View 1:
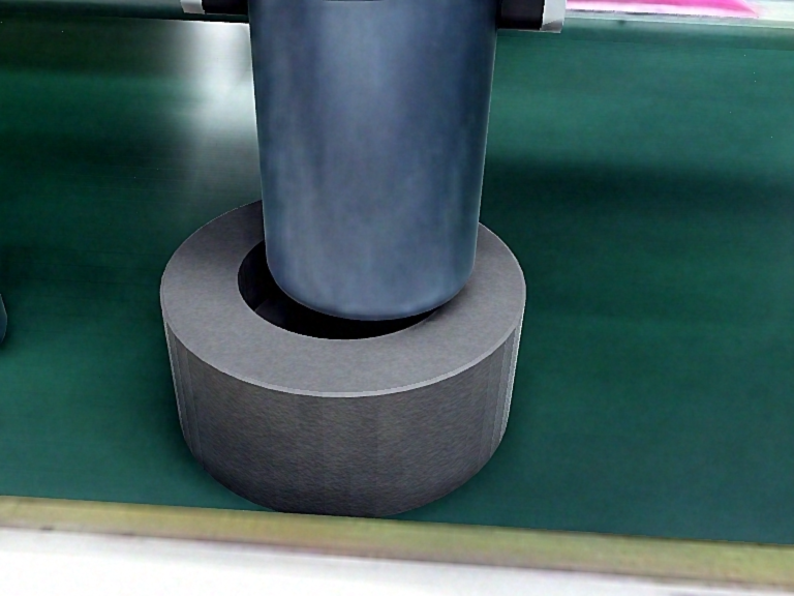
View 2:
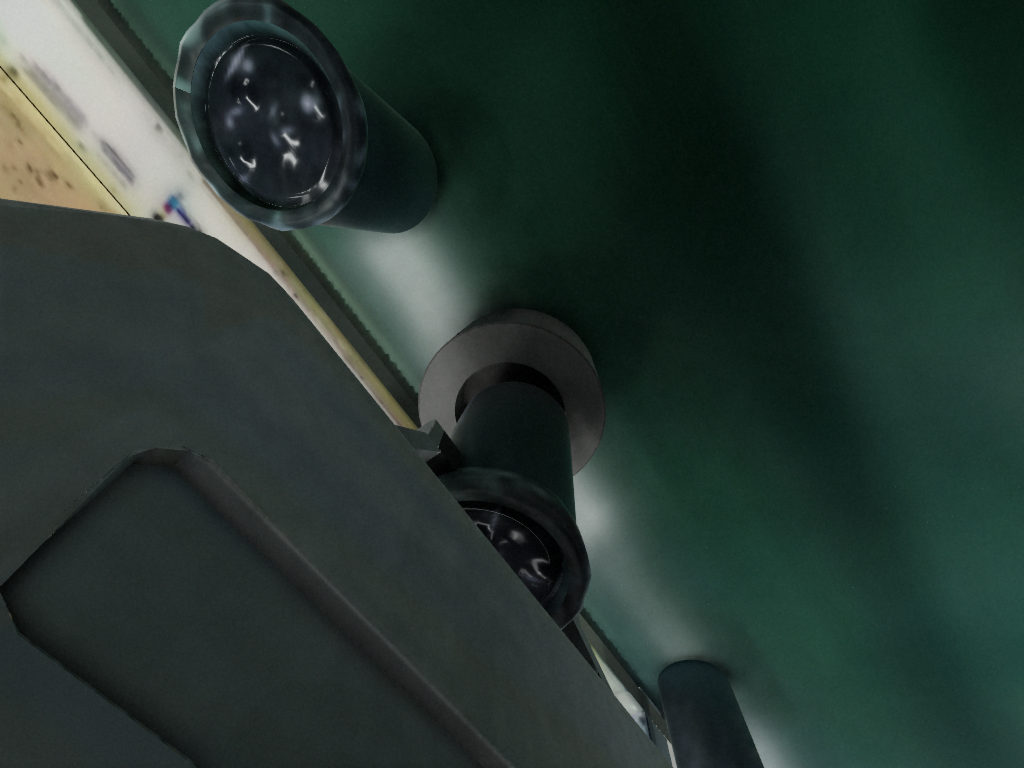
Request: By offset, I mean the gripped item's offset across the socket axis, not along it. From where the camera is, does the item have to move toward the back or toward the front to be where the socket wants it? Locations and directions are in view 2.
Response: front

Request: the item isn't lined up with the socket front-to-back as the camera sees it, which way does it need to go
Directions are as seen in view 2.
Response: forward, toward the camera

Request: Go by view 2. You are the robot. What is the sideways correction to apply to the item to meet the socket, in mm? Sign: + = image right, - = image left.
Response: -5.2 mm

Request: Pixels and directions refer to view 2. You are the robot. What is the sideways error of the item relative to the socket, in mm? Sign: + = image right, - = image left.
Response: +5.2 mm

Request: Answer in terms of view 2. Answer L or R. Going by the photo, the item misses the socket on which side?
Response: R
